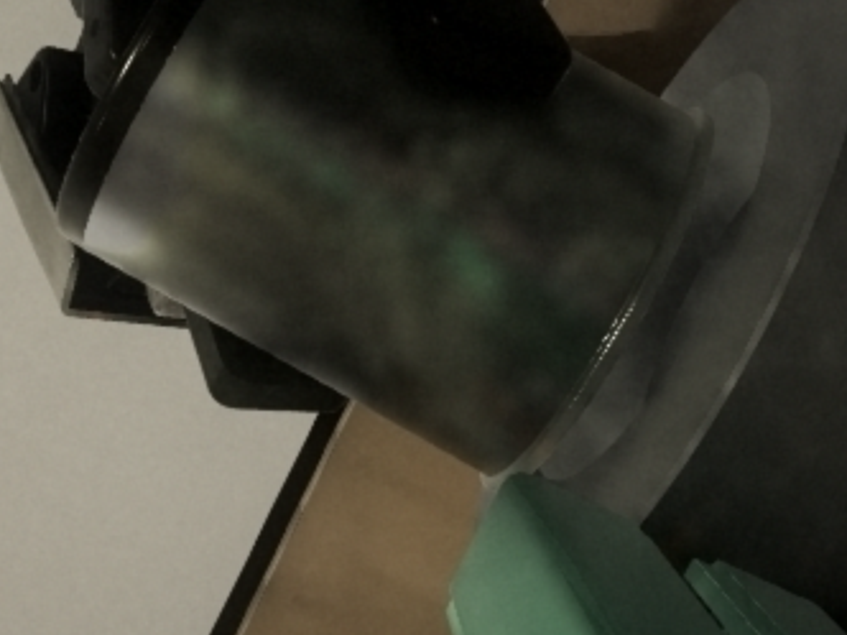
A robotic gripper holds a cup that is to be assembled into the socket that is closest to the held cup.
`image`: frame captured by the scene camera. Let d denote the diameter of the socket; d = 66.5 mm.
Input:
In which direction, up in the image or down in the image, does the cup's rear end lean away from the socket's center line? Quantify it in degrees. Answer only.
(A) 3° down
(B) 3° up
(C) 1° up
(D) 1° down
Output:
B

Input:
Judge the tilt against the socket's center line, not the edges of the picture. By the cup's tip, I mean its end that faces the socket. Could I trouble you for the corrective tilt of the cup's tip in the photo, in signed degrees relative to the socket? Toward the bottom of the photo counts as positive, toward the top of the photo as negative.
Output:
-3°

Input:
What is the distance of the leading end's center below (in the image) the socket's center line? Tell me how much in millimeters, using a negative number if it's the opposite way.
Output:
7

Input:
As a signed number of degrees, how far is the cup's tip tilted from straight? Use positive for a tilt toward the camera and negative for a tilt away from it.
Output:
+3°

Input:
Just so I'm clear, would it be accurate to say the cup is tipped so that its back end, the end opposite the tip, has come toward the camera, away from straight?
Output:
No
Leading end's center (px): (600, 300)
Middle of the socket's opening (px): (644, 271)
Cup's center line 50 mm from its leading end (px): (296, 128)
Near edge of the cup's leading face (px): (642, 325)
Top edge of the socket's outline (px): (747, 71)
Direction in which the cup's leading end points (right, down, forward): [0.85, 0.49, 0.21]
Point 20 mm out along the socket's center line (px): (525, 209)
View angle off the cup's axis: 79°
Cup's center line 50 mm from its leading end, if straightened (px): (287, 142)
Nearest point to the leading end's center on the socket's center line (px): (623, 260)
